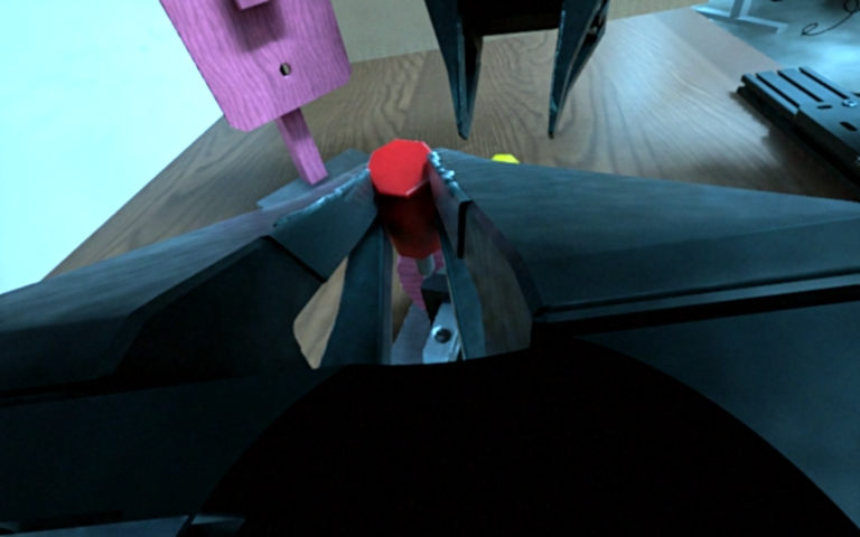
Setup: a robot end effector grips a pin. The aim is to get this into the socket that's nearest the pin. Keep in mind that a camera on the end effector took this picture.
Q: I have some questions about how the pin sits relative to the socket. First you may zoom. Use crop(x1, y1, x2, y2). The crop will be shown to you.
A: crop(300, 180, 500, 380)
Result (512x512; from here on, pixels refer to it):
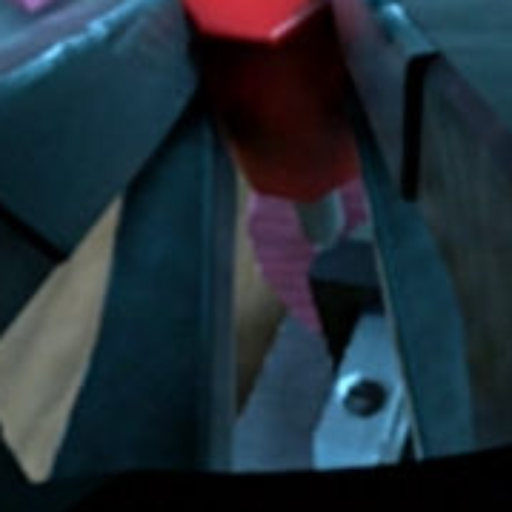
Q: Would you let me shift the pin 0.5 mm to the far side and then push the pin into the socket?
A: No. Swing the pin's upper end 21° to the far side, pivoting on its bottom. Then make that move, and guide it straight in.
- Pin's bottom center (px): [326, 241]
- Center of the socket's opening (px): [363, 394]
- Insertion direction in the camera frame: [0.17, 0.70, 0.69]
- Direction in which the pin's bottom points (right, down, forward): [0.09, 0.41, 0.91]
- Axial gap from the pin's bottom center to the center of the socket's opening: 36.1 mm
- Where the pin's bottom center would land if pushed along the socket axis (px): [365, 396]
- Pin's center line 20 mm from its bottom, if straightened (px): [297, 126]
